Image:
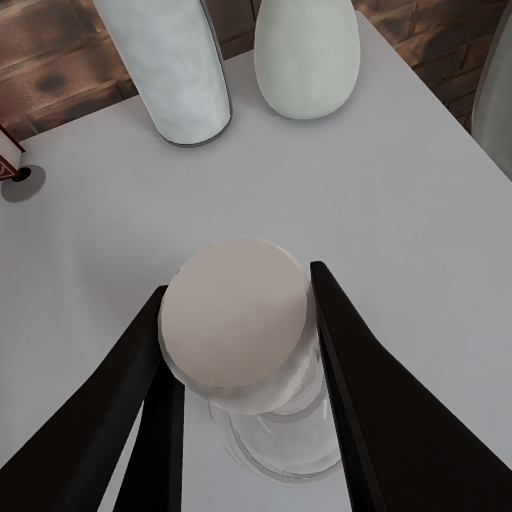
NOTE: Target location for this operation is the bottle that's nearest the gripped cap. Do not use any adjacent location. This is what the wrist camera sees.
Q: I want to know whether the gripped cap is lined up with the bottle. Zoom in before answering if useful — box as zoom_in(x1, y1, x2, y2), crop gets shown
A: zoom_in(170, 270, 410, 510)
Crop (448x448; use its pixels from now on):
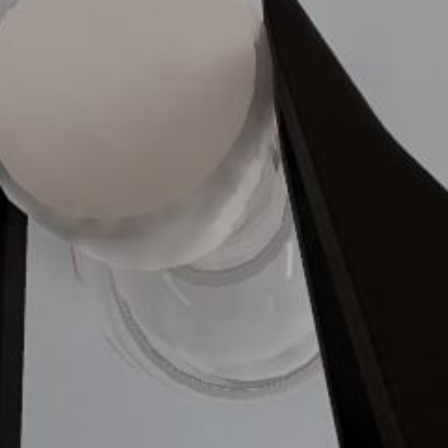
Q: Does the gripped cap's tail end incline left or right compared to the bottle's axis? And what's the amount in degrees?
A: 1° right
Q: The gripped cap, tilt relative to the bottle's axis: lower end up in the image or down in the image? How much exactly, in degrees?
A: 1° up
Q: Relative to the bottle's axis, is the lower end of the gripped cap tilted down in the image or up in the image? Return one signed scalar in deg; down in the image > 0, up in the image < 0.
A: -1
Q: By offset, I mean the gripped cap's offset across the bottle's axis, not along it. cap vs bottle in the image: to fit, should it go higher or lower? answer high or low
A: high
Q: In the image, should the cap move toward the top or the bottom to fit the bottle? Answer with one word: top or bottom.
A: top
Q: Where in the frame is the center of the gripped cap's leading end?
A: (153, 136)
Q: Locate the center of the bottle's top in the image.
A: (201, 163)
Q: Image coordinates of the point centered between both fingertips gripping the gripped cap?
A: (135, 35)
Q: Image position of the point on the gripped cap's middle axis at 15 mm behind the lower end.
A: (136, 107)
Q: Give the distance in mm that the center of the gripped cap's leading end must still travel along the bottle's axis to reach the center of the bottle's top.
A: Hard to tell from nearly end-on: roughly 22 to 38 mm. A side view would settle it.
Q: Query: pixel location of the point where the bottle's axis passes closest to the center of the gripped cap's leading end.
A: (176, 110)
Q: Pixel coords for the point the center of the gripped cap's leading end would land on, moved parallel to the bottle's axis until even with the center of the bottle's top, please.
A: (182, 184)
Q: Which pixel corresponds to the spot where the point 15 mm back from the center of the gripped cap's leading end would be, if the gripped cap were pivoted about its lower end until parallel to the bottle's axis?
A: (134, 106)
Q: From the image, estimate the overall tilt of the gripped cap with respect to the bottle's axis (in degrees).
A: 1
